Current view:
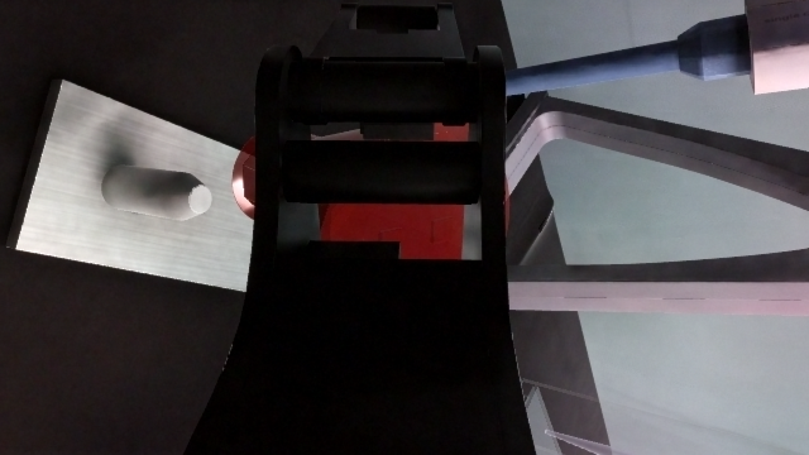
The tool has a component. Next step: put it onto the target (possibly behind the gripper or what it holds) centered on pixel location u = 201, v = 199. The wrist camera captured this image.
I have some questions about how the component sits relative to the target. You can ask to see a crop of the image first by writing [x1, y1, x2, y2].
[140, 60, 360, 280]
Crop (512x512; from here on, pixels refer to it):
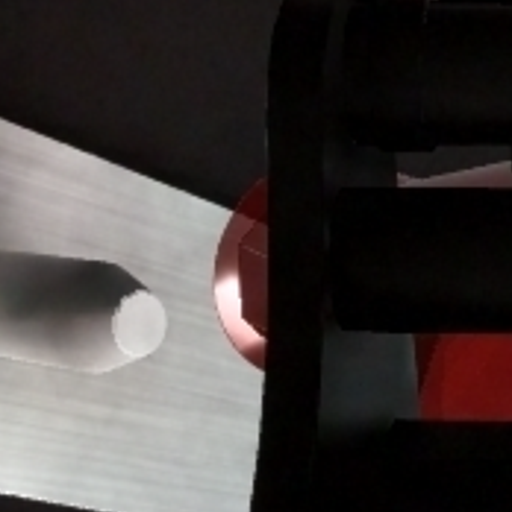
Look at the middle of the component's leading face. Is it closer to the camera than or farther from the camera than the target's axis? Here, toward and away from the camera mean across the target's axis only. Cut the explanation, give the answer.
Farther
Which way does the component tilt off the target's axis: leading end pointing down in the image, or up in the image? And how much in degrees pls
Up, 10 degrees
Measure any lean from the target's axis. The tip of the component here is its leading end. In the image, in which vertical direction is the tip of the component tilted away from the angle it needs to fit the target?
Up
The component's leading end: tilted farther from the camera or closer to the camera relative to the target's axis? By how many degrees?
Farther, 13 degrees
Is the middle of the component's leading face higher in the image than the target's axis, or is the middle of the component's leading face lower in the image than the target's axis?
Higher
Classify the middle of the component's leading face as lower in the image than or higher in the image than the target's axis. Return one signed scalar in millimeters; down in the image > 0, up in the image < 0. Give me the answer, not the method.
-9.1
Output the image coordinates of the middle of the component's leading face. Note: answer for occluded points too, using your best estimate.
x=319, y=269
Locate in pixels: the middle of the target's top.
x=141, y=323
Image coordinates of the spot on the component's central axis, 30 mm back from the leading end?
x=468, y=333
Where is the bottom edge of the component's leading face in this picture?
x=294, y=381
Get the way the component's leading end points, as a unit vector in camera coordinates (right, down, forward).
[-0.63, -0.27, 0.73]
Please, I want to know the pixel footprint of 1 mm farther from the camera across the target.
6.6
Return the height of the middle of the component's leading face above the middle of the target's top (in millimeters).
24.9 mm
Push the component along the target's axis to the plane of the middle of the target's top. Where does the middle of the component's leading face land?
x=175, y=253
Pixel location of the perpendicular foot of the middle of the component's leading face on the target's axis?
x=285, y=345
